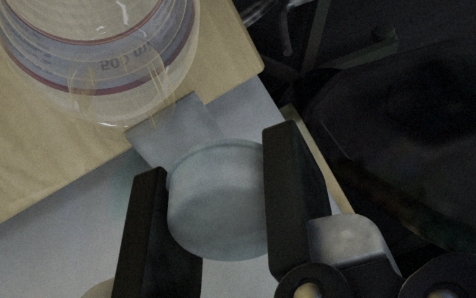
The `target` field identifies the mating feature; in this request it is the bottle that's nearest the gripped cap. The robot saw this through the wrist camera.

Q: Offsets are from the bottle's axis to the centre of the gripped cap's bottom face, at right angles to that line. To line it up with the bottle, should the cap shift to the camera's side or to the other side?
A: the camera's side
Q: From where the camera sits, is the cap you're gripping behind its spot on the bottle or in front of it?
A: Behind
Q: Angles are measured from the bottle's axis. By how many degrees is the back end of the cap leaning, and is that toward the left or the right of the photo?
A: 17.7°, toward the left.
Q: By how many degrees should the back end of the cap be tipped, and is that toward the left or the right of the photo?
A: 17.7°, toward the right.
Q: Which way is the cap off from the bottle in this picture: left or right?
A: right
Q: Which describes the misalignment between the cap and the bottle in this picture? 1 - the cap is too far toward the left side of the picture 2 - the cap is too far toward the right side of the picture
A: 2
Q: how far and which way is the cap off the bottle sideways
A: 17.0 mm right
